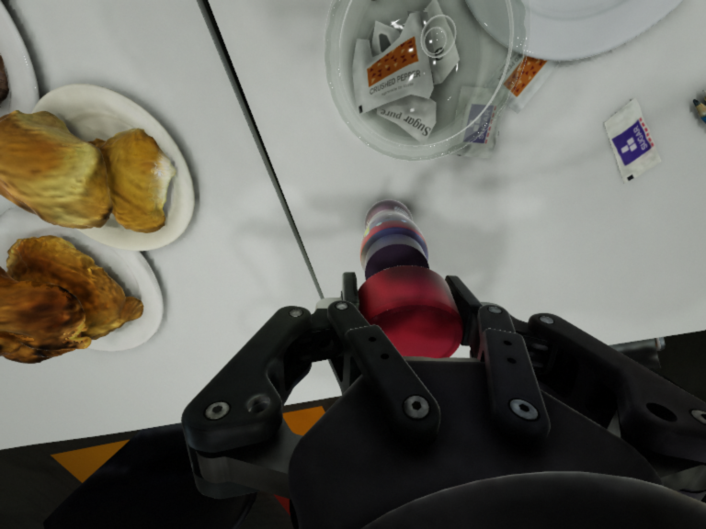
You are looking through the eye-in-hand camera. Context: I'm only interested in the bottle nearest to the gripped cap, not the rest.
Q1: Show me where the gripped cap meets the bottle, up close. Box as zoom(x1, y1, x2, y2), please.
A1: zoom(330, 210, 520, 400)
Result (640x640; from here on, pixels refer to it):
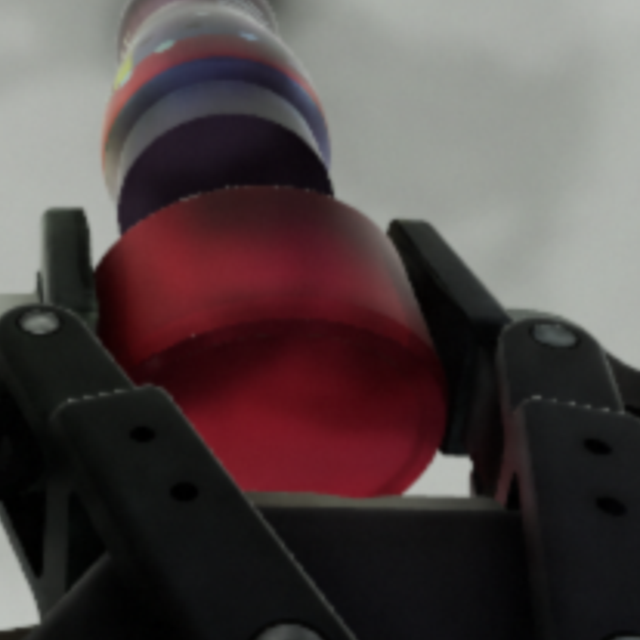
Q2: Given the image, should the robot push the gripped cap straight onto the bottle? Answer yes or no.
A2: No. Tilt the gripped cap's tail end 11° toward the viewer, pivoting on its leading end. Then slide it straight on.
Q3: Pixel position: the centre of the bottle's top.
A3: (224, 213)
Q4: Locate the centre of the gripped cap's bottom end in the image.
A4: (241, 309)
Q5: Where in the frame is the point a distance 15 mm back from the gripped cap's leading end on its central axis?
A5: (253, 379)
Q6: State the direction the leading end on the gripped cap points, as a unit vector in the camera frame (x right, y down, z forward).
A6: [0.01, -0.59, 0.80]
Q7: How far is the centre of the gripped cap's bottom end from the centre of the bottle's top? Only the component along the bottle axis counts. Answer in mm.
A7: 35 mm
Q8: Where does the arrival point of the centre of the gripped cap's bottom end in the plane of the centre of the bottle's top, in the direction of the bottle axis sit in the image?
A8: (224, 211)
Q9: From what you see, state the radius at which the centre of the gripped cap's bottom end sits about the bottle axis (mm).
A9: 0
